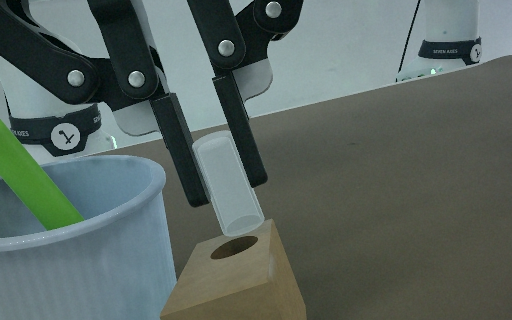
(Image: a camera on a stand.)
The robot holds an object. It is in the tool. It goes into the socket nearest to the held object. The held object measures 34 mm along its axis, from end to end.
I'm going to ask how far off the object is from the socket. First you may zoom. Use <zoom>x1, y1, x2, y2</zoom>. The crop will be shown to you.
<zoom>130, 100, 340, 310</zoom>
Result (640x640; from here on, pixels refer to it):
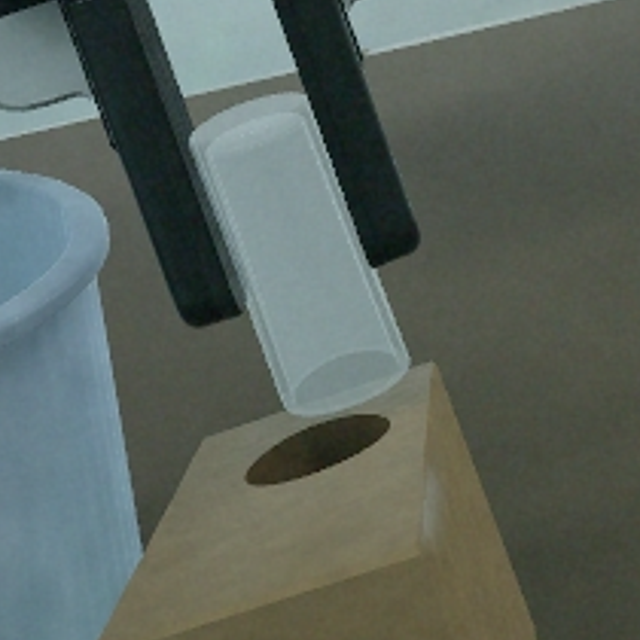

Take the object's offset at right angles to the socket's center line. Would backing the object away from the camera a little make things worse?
Yes

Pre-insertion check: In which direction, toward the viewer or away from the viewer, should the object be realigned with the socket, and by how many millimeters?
Toward the viewer, 7.0 mm

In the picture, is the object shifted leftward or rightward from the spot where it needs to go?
It's shifted rightward.

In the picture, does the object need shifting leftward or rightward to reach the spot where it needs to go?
It needs shifting leftward.

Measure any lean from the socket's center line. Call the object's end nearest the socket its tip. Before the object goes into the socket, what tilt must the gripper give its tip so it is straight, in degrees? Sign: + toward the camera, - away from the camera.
+9.7°
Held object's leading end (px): [346, 379]
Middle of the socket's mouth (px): [317, 447]
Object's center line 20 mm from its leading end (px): [290, 230]
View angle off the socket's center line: 73.1°
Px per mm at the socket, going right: 8.8
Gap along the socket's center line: 4.3 mm
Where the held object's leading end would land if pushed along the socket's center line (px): [358, 412]
